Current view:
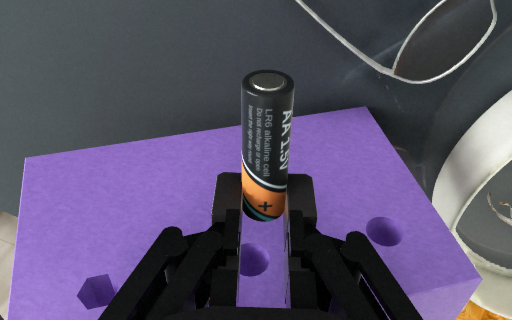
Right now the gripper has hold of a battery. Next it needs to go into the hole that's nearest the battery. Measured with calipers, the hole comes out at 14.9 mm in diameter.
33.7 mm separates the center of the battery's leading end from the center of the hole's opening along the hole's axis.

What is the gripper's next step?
Tilt the battery's back end 5.1° to the near side, pivoting on its leading end. Move the battery 4.0 mm left and 3.0 mm to the far side. Then guide it straight in.
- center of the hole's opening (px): (250, 259)
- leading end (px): (263, 209)
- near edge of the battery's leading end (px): (262, 224)
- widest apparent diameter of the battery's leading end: 40 px
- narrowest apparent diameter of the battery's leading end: 29 px
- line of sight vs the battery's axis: 44.4°
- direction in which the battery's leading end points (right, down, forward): [-0.02, 0.77, 0.64]
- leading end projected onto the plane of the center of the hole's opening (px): (260, 266)
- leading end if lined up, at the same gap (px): (251, 202)
